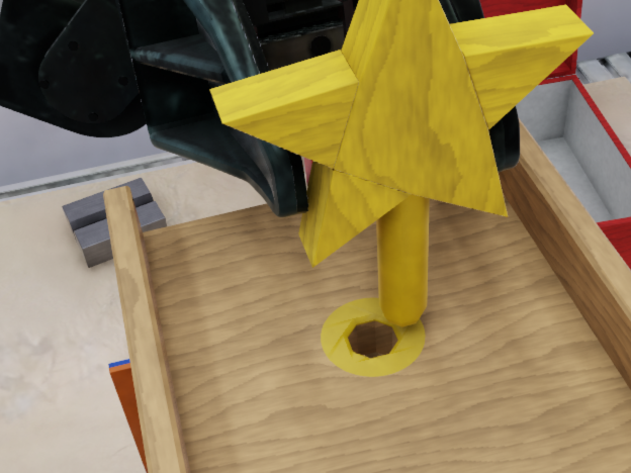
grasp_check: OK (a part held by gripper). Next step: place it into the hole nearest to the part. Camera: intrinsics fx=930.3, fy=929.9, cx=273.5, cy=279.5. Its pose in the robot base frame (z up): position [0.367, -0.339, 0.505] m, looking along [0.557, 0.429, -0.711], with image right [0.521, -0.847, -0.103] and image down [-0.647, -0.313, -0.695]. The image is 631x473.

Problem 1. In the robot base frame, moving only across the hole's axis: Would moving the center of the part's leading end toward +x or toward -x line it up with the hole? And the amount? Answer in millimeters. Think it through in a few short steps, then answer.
Move to the right ≈ -7.1 mm, along [0.47, -0.89, 0.00]
Move away from the viewer ≈ -3.6 mm, along [0.89, 0.47, 0.00]
x: -7.1 × 0.47 + -3.6 × 0.89 = -6.5 mm
Answer: 6.5 mm -x

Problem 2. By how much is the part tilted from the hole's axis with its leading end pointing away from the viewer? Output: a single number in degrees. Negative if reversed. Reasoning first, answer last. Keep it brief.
If it were straight, the part would be seen about 42° from end-on
It's seen about 41° from end-on
Its upper end leans 42 - 41 = 1° toward the viewer, so its leading end points away from the viewer
Answer: 1

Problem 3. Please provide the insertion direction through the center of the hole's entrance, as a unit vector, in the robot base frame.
[0.00, 0.00, -1.00]

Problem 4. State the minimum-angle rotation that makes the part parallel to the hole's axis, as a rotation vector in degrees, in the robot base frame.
[0, 1, 0]

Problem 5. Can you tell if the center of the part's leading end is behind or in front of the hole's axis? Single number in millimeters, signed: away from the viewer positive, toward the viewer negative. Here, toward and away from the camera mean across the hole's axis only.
3.6

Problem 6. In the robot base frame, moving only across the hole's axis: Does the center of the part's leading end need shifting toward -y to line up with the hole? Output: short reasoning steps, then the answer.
Move to the right ≈ -7.1 mm, along [0.47, -0.89, 0.00]
Move away from the viewer ≈ -3.6 mm, along [0.89, 0.47, 0.00]
y: -7.1 × -0.89 + -3.6 × 0.47 = 4.6 mm
Answer: No

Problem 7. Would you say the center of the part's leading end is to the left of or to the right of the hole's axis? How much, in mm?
7.1 mm right

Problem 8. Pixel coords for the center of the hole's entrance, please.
(372, 335)

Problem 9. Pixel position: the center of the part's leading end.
(403, 313)

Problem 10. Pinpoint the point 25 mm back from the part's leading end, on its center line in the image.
(402, 235)

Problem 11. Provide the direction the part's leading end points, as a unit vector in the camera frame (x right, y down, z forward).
[0.10, 0.69, 0.72]

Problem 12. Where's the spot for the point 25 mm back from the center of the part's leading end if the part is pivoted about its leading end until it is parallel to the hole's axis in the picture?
(402, 234)

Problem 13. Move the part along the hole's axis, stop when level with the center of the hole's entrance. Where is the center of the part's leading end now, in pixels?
(403, 323)
